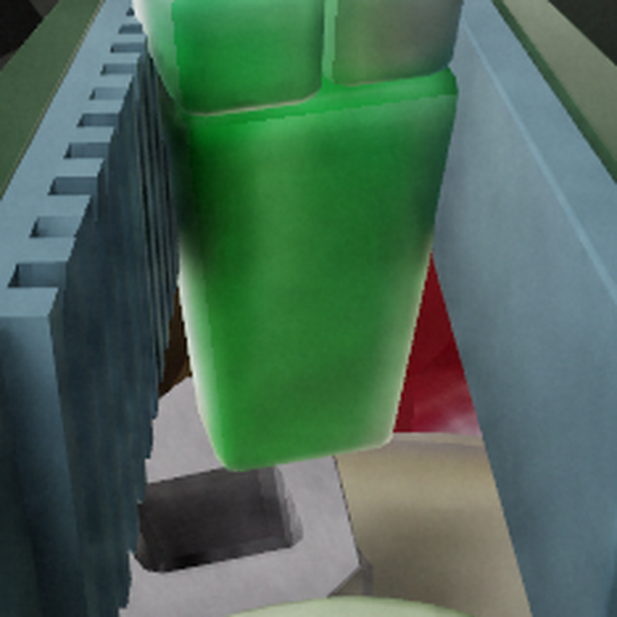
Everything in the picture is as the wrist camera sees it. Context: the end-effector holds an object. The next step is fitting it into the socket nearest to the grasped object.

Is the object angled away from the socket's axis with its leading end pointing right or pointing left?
Left

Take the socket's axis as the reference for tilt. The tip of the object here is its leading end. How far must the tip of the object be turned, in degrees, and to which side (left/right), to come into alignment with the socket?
4 degrees, right

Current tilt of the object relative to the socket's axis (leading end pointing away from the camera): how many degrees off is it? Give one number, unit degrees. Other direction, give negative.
1

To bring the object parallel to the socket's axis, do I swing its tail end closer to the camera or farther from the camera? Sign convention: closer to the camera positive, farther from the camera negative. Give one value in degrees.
-1

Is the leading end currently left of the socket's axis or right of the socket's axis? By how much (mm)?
13.5 mm right

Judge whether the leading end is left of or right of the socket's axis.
Right

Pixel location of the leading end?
(293,427)

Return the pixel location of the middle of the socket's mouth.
(209,516)

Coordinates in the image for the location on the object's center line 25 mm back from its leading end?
(299,331)

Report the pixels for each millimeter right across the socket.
7.0

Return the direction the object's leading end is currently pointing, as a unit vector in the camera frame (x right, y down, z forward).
[0.00, 0.58, 0.81]

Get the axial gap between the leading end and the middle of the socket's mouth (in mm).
28.0

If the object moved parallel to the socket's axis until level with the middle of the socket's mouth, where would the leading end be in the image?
(303,506)

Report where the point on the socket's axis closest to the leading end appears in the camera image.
(183,440)

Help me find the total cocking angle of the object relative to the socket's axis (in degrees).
4
